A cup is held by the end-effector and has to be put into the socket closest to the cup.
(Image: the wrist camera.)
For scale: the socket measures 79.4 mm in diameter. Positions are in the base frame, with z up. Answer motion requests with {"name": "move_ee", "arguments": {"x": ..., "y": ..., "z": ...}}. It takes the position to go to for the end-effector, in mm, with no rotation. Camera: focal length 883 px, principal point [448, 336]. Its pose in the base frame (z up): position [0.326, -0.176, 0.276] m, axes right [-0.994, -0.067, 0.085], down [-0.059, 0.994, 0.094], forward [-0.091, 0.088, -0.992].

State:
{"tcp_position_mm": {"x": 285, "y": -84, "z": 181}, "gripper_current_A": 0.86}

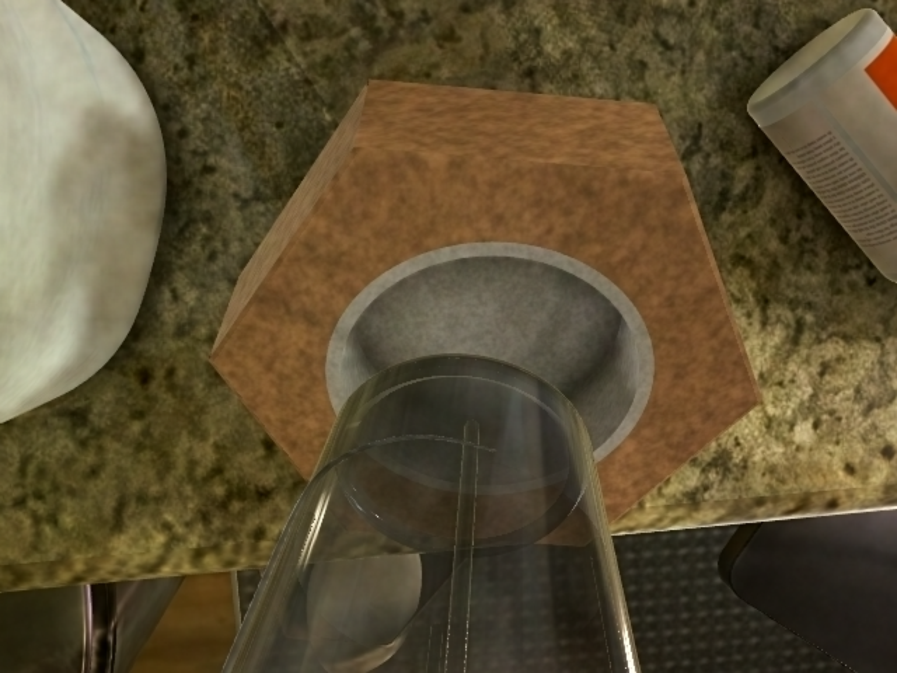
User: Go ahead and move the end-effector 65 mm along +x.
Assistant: {"name": "move_ee", "arguments": {"x": 350, "y": -84, "z": 181}}
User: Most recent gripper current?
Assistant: 0.86 A
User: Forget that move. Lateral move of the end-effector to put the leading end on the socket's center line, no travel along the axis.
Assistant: {"name": "move_ee", "arguments": {"x": 280, "y": -102, "z": 192}}
